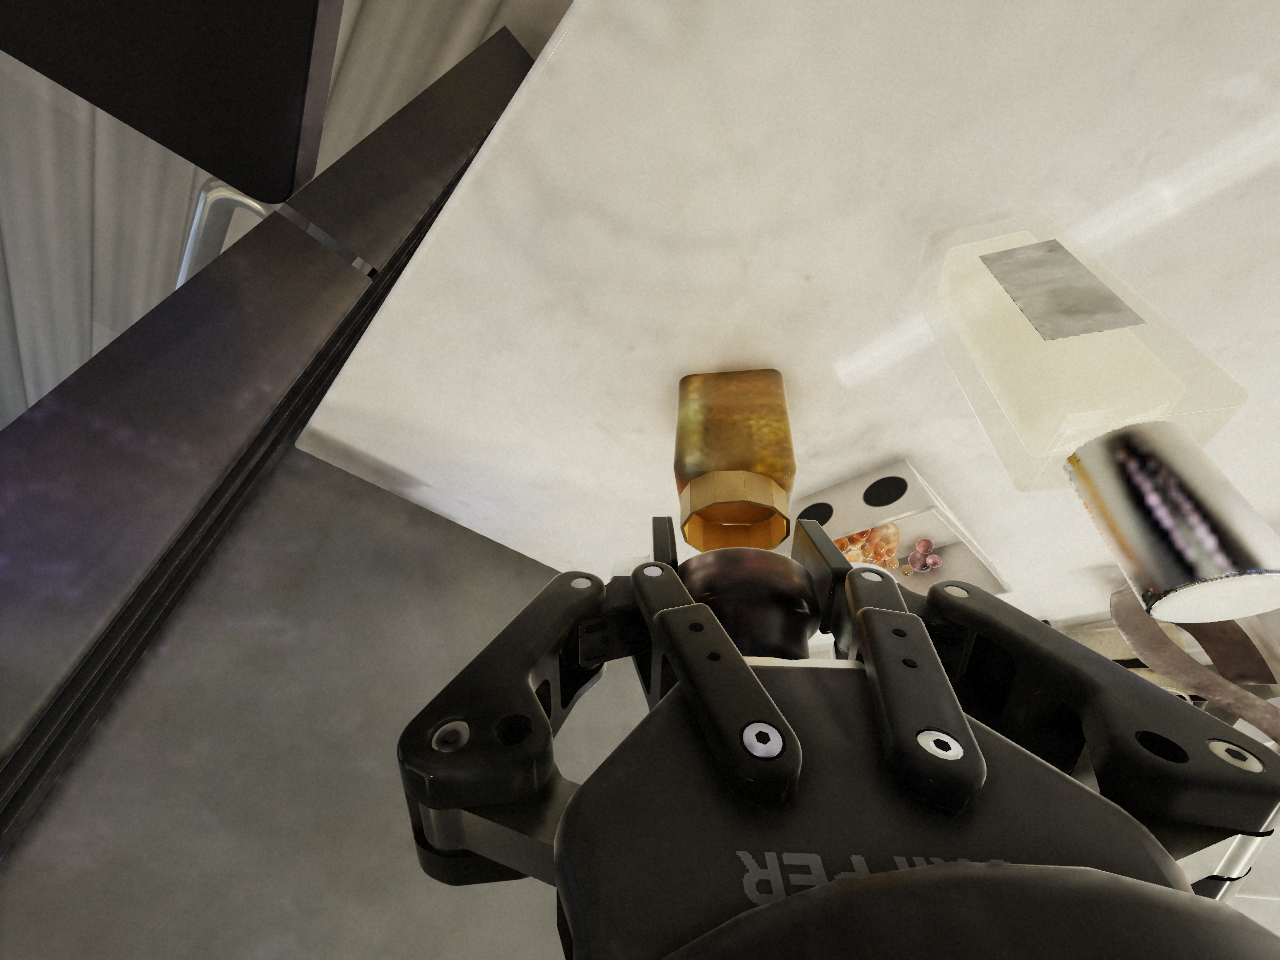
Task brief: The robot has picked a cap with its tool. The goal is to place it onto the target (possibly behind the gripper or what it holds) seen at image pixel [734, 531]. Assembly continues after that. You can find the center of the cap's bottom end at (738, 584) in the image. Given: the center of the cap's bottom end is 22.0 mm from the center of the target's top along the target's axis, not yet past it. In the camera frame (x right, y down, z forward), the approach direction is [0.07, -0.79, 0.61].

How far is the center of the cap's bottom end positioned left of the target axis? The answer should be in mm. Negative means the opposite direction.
-0.1
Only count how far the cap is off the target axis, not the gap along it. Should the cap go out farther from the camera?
Yes
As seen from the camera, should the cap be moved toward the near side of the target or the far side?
far
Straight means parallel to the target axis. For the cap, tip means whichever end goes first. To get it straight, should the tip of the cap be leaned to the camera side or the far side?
Lean it 8° to the camera side.
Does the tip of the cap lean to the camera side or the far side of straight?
It leans to the far side, by 8°.
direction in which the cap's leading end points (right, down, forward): [0.09, -0.70, 0.71]
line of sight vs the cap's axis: 57°
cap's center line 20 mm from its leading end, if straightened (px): (742, 646)
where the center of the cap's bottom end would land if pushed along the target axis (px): (734, 527)
